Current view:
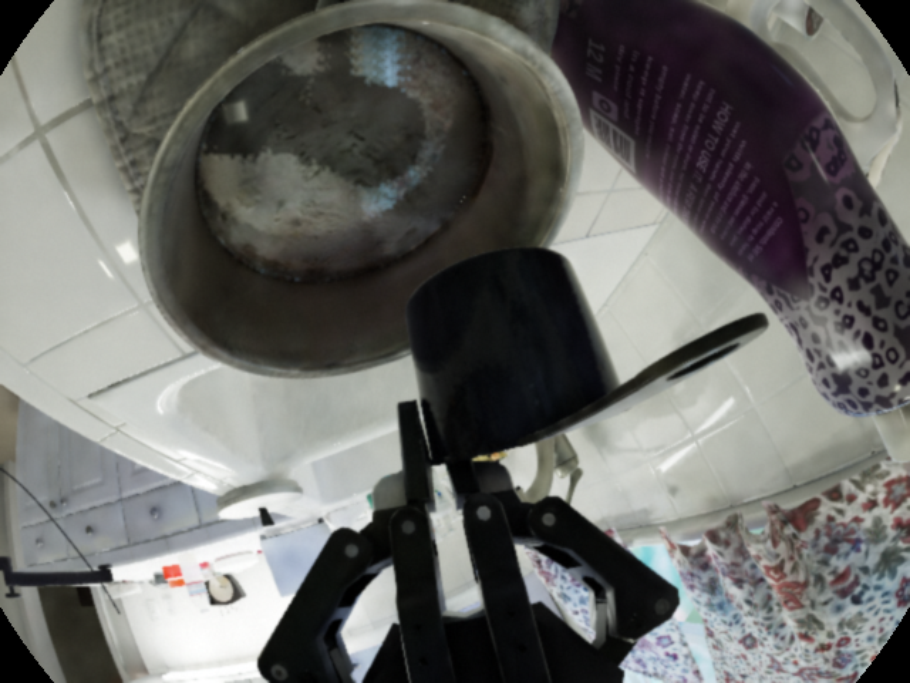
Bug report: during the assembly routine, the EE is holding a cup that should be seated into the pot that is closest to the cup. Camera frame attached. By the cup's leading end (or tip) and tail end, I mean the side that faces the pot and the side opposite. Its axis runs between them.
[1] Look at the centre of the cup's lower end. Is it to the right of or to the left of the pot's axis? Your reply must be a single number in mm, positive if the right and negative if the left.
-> 22.5

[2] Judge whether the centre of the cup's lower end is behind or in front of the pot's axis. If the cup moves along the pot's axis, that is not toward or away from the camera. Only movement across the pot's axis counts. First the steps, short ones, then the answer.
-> Leading end at x=488, y=290, pot at x=392, y=247
Gap along the axis ≈ 15.0 mm
Pushed straight in, it lands at x=471, y=264
Its miss has a component of 55.5 px away from the viewer
Scale that way ≈ 1.57 px/mm
Offset = 55.5 / 1.57 = 35.4 mm
Answer: behind

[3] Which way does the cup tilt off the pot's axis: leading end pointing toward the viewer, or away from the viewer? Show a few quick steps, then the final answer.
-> If it were straight, the cup would be seen about 61° from end-on
It's seen about 67° from end-on
Its tail end leans 67 - 61 = 6° away from the viewer, so its leading end points toward the viewer
Answer: toward

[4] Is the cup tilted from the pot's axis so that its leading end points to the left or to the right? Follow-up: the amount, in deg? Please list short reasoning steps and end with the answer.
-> Leading end at x=488, y=290
50 mm back along its center line: x=524, y=411
If it were straight, that would be at x=554, y=396
The difference has a component of 33.2 px to the left
At about 2.74 px/mm, that's 33.2 / 2.74 = 12.1 mm
Its tail end leans asin(12.1 / 50) = 14° that way, so its leading end points to the right
Answer: right, 14 degrees
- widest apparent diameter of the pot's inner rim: 440 px
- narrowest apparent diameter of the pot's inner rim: 328 px
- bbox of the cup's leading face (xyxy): [405, 243, 567, 324]
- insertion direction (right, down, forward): [-0.44, -0.80, 0.41]
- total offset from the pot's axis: 41.9 mm
